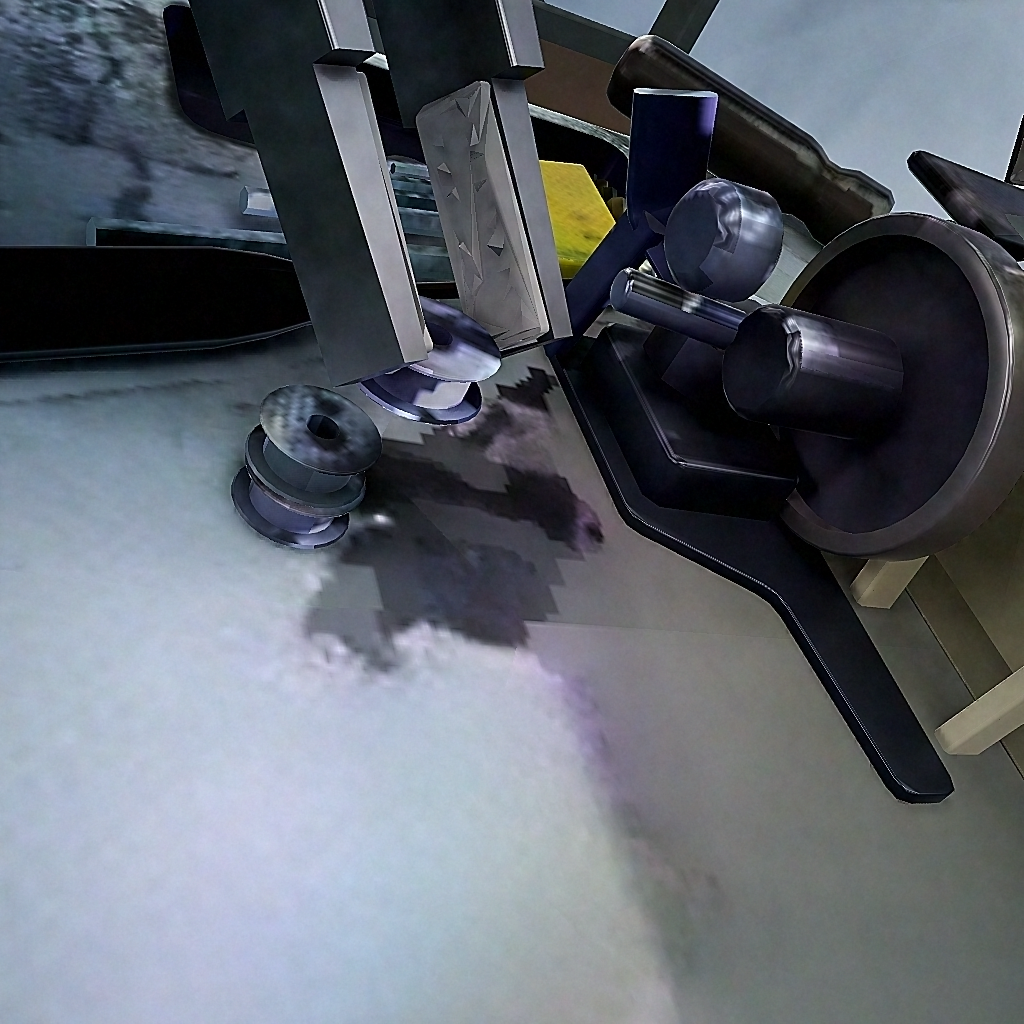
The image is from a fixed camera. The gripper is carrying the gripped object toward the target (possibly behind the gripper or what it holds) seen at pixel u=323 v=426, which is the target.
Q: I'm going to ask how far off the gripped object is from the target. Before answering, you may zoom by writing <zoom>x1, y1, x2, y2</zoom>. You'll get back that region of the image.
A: <zoom>170, 170, 620, 620</zoom>
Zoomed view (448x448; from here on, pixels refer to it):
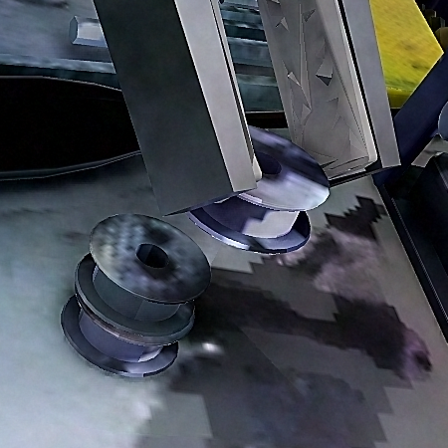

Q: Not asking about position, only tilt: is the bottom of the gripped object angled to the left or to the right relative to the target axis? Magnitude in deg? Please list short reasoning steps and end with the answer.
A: Bottom at (243, 210)
10 mm back along its center line: (265, 157)
If it were straight, that would be at (268, 161)
The difference has a component of 4.9 px to the left
At about 6.75 px/mm, that's 4.9 / 6.75 = 0.7 mm
Its top leans asin(0.7 / 10) = 4° that way, so its bottom points to the right
So: 4° right

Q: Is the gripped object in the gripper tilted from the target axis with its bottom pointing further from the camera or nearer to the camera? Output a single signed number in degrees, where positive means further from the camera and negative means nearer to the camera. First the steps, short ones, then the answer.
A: If it were straight, the gripped object would be seen about 56° from end-on
It's seen about 60° from end-on
Its top leans 60 - 56 = 4° further from the camera, so its bottom points nearer to the camera
So: -4

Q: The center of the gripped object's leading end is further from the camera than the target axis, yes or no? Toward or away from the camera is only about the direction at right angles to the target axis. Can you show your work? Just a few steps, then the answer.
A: Bottom at (243, 210), target at (152, 255)
Gap along the axis ≈ 23.2 mm
Pushed straight on, it lands at (189, 314)
Its miss has a component of 36.9 px nearer to the camera
Scale that way ≈ 3.69 px/mm
Offset = 36.9 / 3.69 = 10.0 mm
So: No

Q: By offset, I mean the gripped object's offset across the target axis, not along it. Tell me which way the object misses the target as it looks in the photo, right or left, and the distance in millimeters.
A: Right, 9.9 millimeters

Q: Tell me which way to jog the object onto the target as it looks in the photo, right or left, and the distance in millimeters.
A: Left, 9.9 millimeters

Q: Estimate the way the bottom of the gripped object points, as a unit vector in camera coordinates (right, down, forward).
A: [-0.37, 0.74, 0.56]

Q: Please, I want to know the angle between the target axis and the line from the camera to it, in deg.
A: 52
